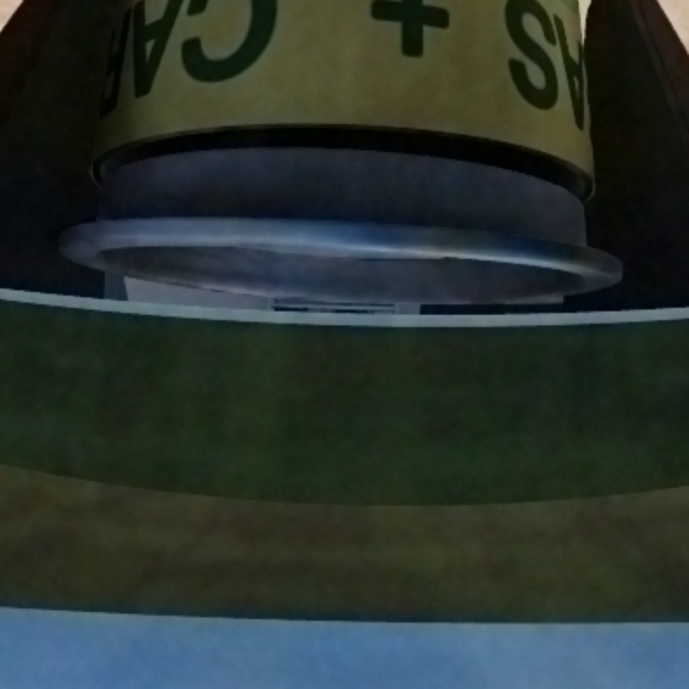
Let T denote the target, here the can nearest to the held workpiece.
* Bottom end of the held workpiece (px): (342, 214)
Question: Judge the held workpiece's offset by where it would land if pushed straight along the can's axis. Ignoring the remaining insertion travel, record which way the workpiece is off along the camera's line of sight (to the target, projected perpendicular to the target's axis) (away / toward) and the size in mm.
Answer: Toward, 4.2 mm
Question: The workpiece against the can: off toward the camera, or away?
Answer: toward the camera
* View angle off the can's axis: 78 deg
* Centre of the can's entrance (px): (342, 202)
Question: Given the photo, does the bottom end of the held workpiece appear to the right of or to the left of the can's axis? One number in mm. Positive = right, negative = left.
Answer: 0.1
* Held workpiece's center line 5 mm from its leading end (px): (340, 254)
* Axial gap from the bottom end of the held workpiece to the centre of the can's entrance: 2.5 mm
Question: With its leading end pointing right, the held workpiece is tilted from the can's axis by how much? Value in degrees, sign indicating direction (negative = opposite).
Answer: 1
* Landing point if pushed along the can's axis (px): (343, 195)
